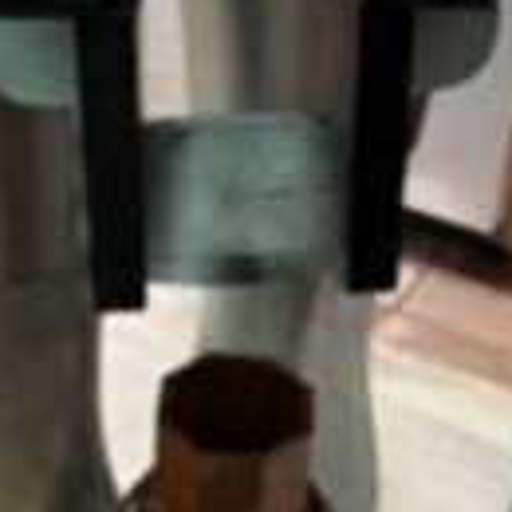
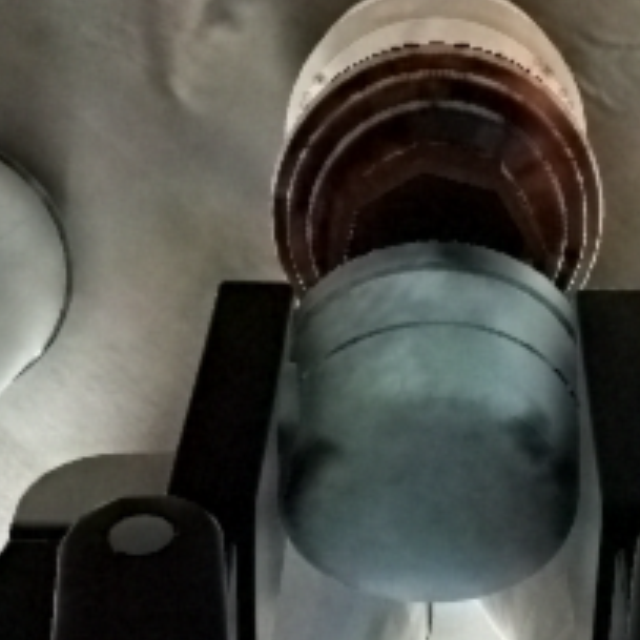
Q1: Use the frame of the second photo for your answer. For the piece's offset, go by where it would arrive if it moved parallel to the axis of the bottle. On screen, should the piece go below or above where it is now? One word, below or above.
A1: above
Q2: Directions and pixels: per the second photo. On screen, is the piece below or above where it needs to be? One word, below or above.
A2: below
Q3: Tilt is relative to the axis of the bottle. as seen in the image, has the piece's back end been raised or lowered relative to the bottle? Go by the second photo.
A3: it's been lowered.
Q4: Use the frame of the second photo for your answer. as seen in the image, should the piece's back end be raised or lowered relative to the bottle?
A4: it should be raised.
